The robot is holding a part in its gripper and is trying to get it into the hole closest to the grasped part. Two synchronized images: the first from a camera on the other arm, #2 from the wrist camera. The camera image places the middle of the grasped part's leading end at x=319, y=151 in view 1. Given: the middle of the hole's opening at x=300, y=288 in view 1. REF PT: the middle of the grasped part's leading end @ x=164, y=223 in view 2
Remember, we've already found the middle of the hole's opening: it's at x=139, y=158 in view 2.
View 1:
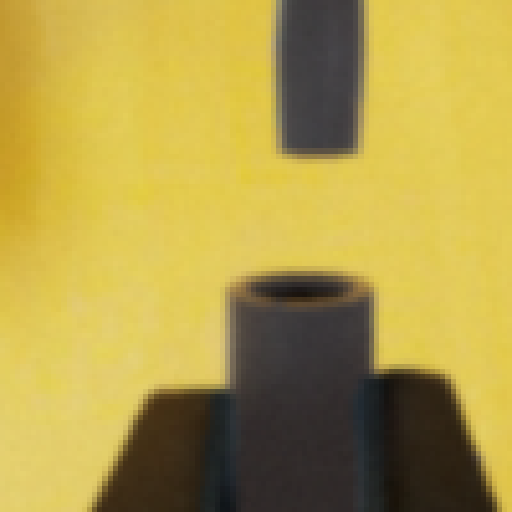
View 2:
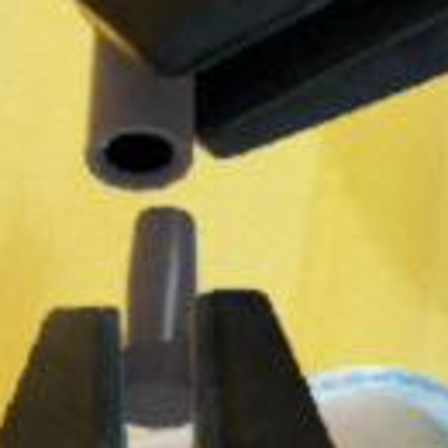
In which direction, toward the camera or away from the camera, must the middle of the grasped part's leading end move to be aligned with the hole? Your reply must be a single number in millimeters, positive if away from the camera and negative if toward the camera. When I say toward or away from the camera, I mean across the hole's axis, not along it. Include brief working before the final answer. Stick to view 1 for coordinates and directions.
View 1: leading end at x=319, y=151, hole at x=300, y=288
View 2: leading end at x=164, y=223, hole at x=139, y=158
Let g be the gap along the axis, d the offset away from view 1's camera, and s the offset to the right in view 1
s ≈ 0.9 mm
In view 1 it looks 7.4 mm out along the axis: 0.98 g + 0.21 d = 7.4
In view 2 it looks 2.1 mm across the axis (right is positive): -0.88 d - 0.47 s = 2.1
Solving: g = 8.2 mm, d = -2.9 mm
Answer: 2.9

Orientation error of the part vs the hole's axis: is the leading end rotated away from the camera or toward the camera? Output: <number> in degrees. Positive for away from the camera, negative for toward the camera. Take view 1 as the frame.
0
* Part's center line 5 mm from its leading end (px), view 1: x=319, y=61
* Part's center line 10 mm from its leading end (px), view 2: x=159, y=334
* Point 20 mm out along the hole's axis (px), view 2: x=125, y=369
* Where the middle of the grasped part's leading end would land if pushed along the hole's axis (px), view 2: x=168, y=142
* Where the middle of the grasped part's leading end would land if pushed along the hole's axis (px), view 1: x=316, y=300

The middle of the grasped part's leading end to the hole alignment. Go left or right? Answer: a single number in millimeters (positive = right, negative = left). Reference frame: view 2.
-2.2

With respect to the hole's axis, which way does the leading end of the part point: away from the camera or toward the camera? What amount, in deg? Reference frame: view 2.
1° toward
